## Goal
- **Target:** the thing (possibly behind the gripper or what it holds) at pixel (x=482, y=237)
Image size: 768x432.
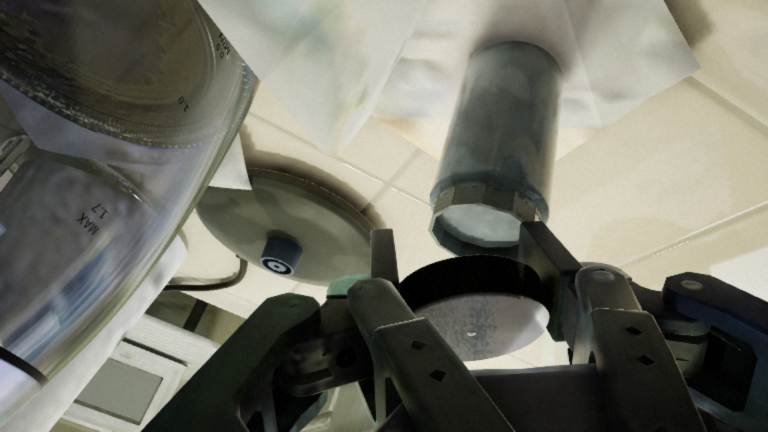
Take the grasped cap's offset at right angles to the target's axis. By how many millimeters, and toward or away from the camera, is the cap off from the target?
10.7 mm toward the camera.
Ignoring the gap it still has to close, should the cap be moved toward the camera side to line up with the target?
No
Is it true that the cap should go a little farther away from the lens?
Yes
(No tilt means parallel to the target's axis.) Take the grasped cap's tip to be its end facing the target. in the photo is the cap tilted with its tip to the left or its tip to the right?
left
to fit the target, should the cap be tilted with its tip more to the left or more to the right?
right
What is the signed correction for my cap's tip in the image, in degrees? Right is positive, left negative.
18°
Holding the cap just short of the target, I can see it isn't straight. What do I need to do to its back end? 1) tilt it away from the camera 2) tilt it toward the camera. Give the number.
1
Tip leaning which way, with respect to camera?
Away from the camera.
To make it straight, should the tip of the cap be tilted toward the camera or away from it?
The tip should be tilted 4° toward the camera.
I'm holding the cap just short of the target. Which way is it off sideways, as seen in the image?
Left.
